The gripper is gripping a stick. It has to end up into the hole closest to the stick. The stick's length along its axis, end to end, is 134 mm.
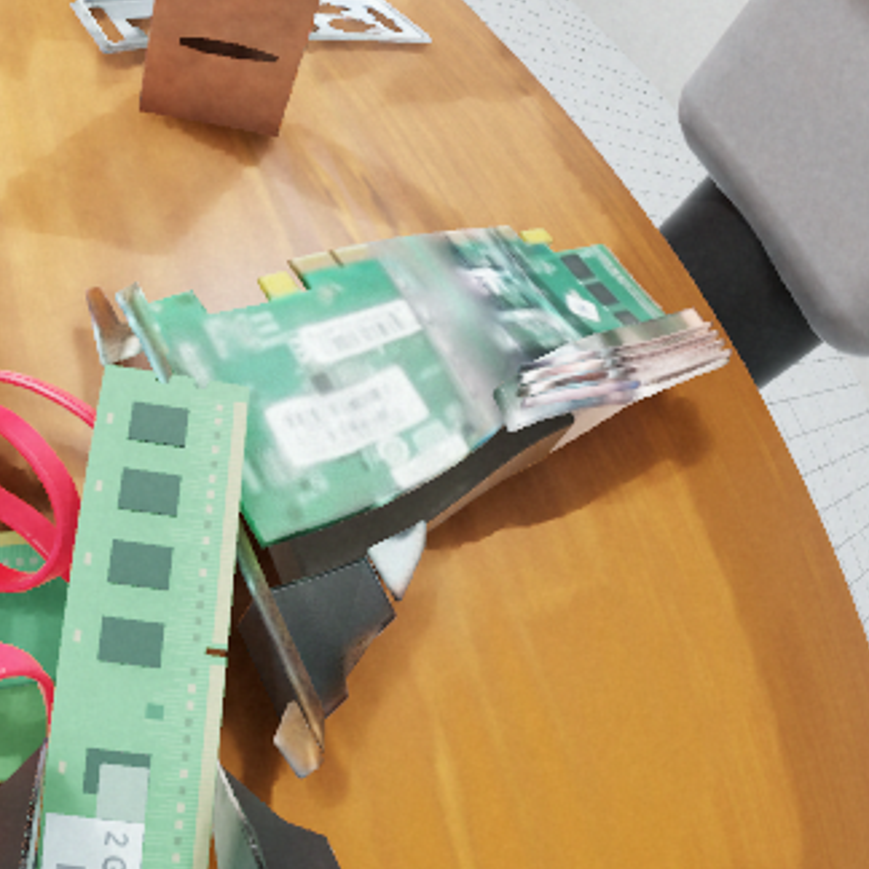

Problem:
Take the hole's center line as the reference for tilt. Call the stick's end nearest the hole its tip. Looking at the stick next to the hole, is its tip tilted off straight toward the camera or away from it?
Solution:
Its tip is tilted off toward the camera.
